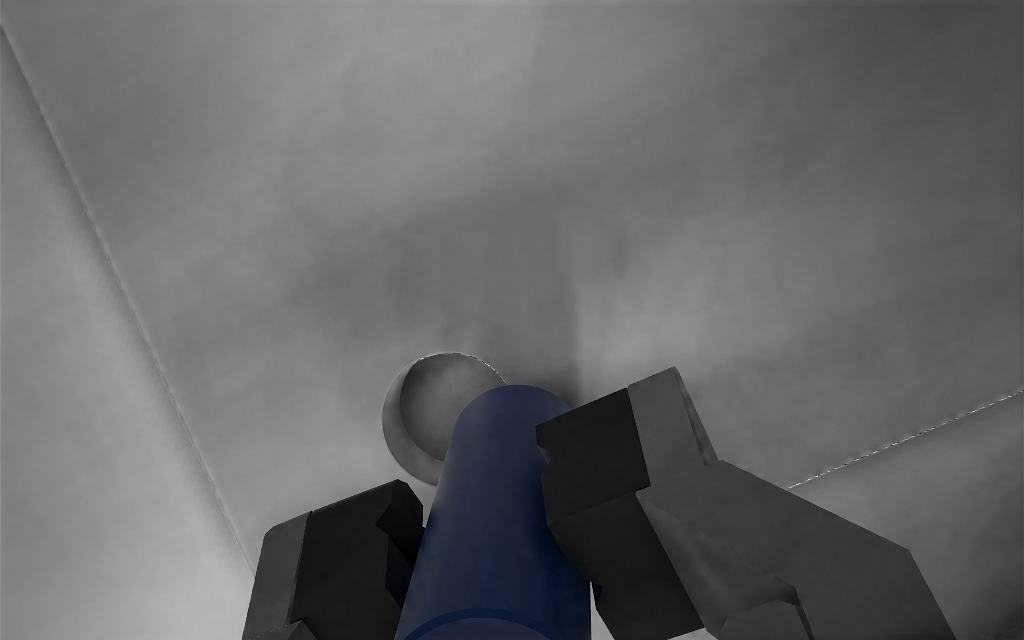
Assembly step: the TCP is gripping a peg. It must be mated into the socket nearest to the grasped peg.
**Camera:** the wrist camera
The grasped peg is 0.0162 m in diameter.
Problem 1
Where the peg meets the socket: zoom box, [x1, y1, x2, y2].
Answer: [270, 130, 780, 640]
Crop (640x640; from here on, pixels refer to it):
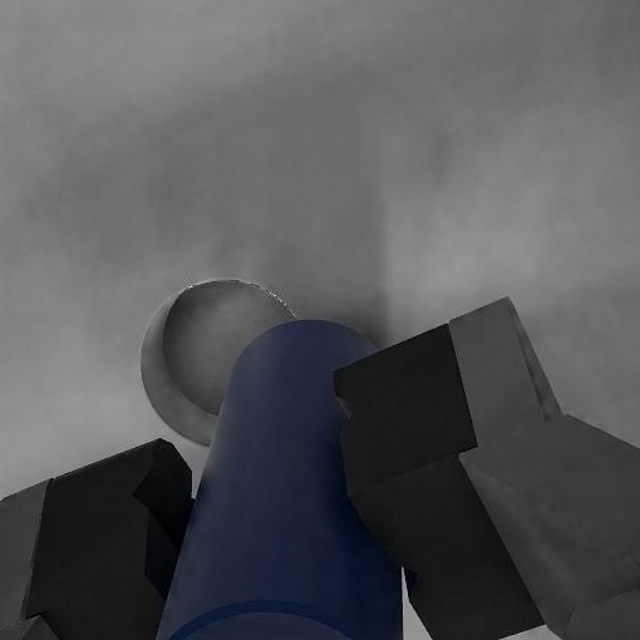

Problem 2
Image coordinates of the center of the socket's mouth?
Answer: (225, 364)

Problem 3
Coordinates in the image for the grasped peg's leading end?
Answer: (312, 397)

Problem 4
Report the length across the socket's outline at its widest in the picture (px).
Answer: 170 px

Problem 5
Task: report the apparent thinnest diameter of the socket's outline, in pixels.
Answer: 165 px

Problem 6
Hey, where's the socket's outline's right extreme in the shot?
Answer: (310, 365)

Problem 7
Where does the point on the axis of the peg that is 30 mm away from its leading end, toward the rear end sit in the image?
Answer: (291, 560)

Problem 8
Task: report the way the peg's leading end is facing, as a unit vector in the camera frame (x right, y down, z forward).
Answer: [0.06, -0.29, 0.95]

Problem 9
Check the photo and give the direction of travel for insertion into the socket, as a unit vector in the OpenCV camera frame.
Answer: [0.05, -0.07, 1.00]

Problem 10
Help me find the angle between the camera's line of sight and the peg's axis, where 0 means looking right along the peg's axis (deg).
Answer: 24°

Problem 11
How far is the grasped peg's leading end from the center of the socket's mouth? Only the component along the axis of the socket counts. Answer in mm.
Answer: Unclear from nearly end-on: roughly 0 to 12 mm. A look from the side would help.

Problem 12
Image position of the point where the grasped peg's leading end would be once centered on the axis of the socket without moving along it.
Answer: (219, 374)

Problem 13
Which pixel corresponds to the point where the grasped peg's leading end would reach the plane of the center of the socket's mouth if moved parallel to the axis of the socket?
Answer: (314, 387)

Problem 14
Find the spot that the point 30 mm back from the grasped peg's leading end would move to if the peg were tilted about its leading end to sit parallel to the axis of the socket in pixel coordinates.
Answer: (294, 475)

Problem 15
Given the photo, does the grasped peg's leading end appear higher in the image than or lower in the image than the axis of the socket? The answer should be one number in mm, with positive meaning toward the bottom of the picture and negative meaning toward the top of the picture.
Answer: 2

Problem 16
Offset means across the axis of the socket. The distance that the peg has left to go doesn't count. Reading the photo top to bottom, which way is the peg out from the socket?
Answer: Toward the bottom

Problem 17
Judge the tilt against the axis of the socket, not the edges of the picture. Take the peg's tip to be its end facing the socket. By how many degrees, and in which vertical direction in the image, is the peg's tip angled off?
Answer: 13° up
